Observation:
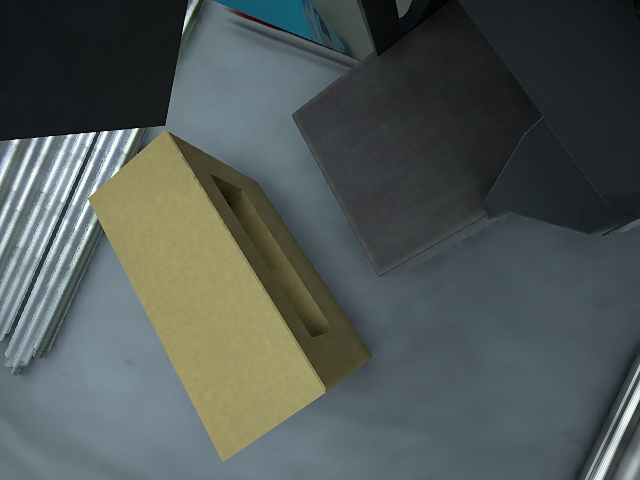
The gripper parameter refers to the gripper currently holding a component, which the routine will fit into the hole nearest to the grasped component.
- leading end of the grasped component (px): (344, 196)
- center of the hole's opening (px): (272, 253)
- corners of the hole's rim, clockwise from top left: (208, 172), (242, 189), (333, 331), (311, 337)
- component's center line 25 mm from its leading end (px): (401, 159)
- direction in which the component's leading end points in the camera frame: [-0.80, 0.51, 0.33]
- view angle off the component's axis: 77°
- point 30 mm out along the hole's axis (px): (336, 204)
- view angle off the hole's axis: 74°
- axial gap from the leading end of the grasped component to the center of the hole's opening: 33.3 mm
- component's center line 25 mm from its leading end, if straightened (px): (398, 155)
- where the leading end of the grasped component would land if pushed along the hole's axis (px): (276, 248)

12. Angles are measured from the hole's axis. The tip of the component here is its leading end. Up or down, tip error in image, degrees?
Up 4°

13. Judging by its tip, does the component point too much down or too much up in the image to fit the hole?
up

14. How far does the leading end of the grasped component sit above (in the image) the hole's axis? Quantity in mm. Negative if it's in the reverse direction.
0.4

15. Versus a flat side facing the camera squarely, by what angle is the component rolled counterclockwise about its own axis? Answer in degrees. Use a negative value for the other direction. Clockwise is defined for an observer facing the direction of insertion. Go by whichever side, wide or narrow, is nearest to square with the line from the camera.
-20

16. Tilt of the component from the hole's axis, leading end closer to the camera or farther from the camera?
farther

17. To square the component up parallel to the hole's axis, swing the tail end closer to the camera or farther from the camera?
farther

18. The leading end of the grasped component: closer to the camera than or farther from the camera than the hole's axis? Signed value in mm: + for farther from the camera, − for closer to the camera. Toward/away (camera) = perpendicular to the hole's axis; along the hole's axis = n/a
8.9
